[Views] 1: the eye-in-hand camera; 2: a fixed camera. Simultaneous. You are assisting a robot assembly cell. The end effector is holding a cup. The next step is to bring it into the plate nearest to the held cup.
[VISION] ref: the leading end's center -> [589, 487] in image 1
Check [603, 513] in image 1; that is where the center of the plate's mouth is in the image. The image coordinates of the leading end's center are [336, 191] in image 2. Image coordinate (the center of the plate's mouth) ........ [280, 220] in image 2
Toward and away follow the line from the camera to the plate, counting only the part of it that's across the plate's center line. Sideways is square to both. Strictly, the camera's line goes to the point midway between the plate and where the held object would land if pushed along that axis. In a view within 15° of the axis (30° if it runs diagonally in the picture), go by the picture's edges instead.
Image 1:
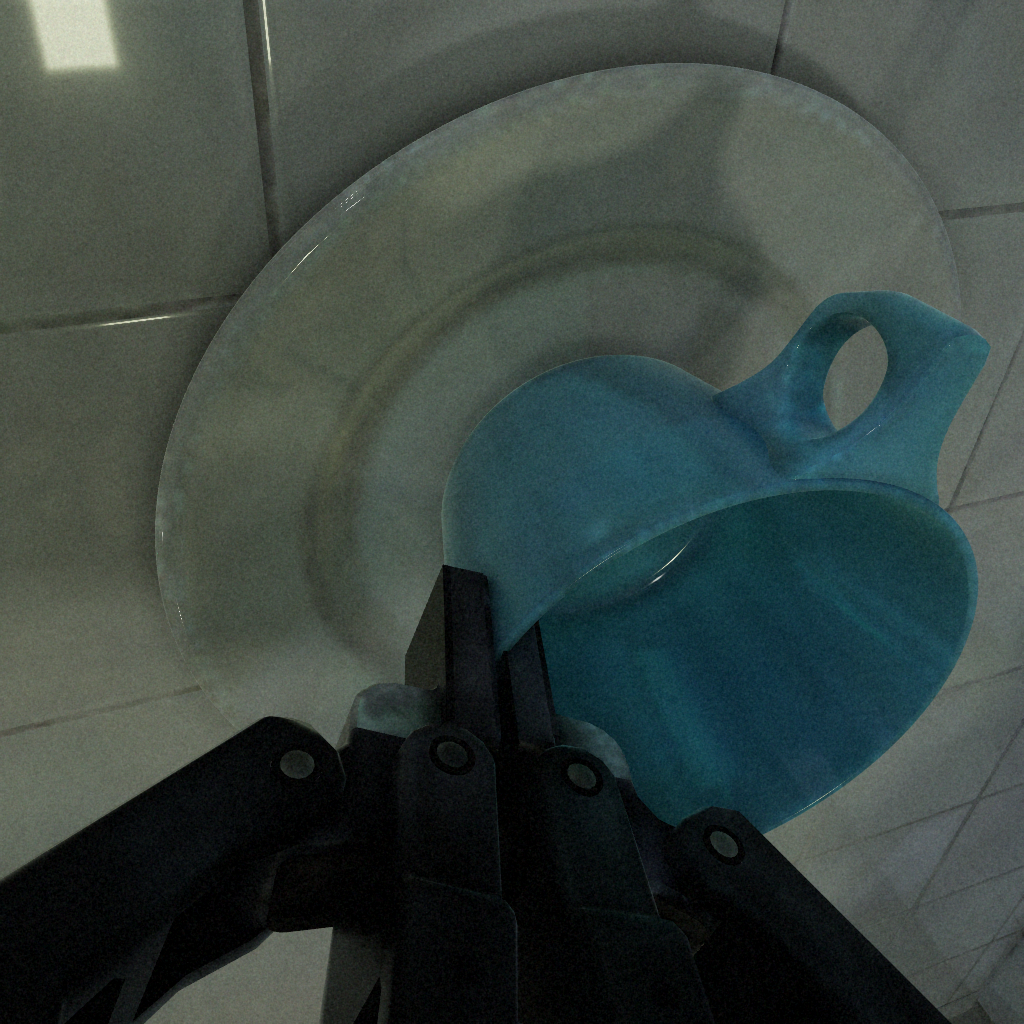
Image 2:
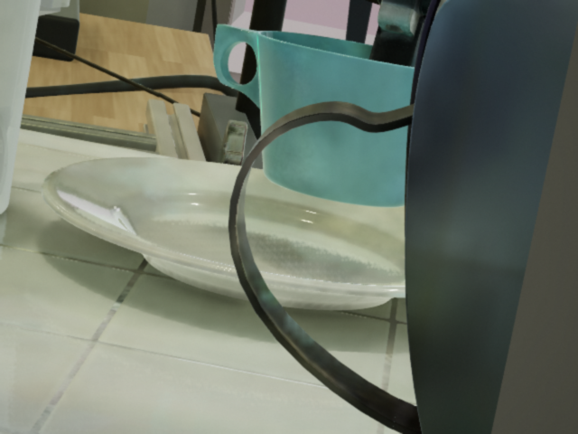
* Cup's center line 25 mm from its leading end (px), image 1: [634, 558]

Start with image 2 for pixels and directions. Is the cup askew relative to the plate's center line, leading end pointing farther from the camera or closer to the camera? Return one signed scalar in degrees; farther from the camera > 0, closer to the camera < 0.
-3
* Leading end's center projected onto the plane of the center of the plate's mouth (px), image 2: [330, 223]
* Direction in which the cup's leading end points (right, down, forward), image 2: [-0.20, 0.97, 0.17]

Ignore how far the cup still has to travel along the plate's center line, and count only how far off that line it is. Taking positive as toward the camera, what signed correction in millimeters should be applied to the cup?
+12.4 mm

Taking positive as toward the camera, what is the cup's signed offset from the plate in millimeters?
-12.4 mm
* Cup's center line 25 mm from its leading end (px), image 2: [347, 137]

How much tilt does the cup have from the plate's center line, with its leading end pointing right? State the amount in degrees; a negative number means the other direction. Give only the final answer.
-1
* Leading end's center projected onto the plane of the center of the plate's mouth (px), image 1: [562, 449]
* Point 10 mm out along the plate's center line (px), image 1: [620, 538]
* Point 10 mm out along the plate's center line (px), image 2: [284, 198]
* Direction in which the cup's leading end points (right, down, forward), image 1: [-0.31, -0.59, 0.75]

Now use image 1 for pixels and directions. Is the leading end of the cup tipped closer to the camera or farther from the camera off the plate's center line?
Farther

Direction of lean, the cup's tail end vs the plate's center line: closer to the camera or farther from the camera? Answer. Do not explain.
Closer

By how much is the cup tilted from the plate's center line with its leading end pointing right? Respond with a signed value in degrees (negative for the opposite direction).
2

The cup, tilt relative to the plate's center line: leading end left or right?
Right
